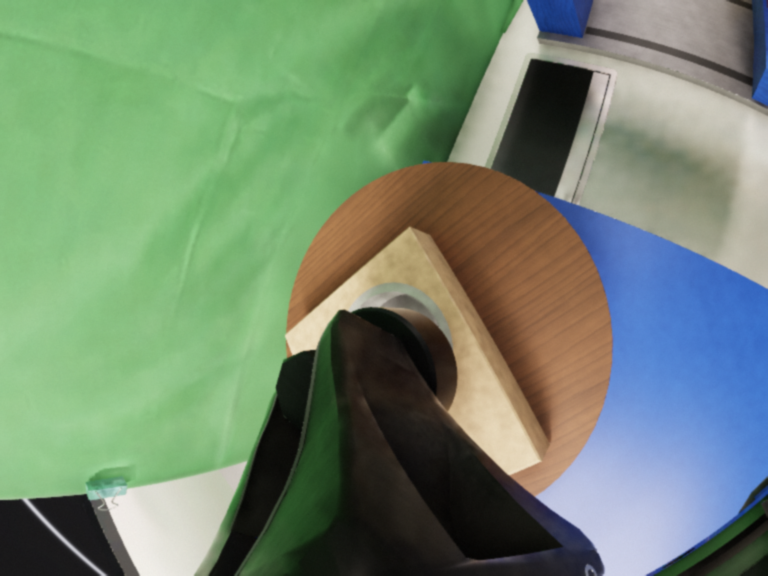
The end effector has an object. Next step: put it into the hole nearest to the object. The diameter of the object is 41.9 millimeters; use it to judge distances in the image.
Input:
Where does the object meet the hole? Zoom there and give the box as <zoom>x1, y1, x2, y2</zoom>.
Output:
<zoom>260, 220, 570, 530</zoom>
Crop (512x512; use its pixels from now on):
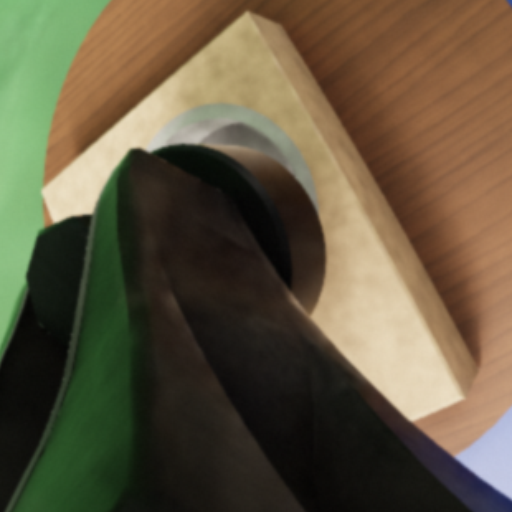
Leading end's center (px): (229, 251)
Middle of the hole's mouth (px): (214, 215)
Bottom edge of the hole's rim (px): (231, 311)
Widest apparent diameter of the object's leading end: 211 px
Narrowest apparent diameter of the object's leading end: 179 px
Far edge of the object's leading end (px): (148, 263)
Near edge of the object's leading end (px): (326, 235)
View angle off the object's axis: 33°
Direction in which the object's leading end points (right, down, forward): [0.56, 0.06, 0.82]
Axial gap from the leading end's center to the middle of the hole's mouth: 11.8 mm
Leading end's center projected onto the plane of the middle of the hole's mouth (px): (258, 245)

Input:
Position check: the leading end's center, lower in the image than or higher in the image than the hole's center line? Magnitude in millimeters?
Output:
Lower, 8.0 mm

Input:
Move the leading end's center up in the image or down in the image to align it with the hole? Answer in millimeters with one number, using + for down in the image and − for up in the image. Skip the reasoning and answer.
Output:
-8.0

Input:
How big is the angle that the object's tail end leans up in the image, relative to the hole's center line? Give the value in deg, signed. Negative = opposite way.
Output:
-1

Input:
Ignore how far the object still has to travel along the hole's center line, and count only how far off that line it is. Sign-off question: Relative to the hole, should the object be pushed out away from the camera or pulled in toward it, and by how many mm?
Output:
Out away from the camera, 9.7 mm

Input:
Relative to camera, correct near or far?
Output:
Far
